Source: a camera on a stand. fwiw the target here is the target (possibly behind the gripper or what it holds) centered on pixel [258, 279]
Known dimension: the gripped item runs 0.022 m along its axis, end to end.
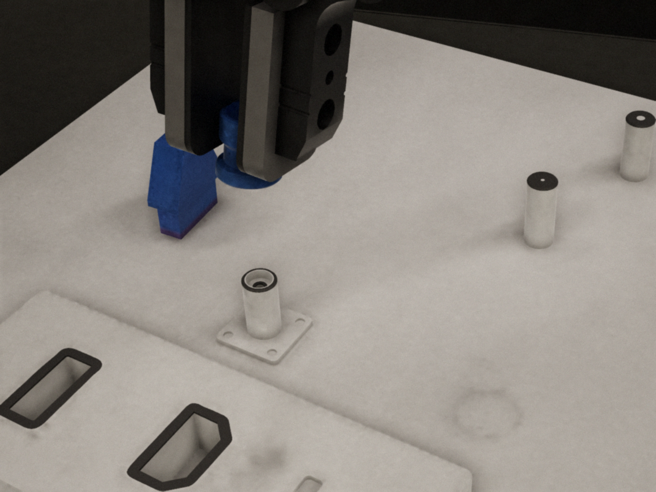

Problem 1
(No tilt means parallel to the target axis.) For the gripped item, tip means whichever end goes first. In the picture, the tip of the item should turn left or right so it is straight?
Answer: right
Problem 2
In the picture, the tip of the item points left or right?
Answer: left
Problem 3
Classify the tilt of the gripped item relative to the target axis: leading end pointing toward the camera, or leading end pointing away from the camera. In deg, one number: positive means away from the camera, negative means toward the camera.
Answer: -7
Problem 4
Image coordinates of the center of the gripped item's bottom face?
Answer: (248, 175)
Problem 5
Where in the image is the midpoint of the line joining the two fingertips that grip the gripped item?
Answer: (244, 119)
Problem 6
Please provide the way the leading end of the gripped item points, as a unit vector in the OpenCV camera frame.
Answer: [-0.07, 0.86, 0.51]
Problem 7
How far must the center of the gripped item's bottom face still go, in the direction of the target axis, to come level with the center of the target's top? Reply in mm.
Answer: 29 mm
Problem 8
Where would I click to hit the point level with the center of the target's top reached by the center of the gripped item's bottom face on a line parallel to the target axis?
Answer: (258, 279)
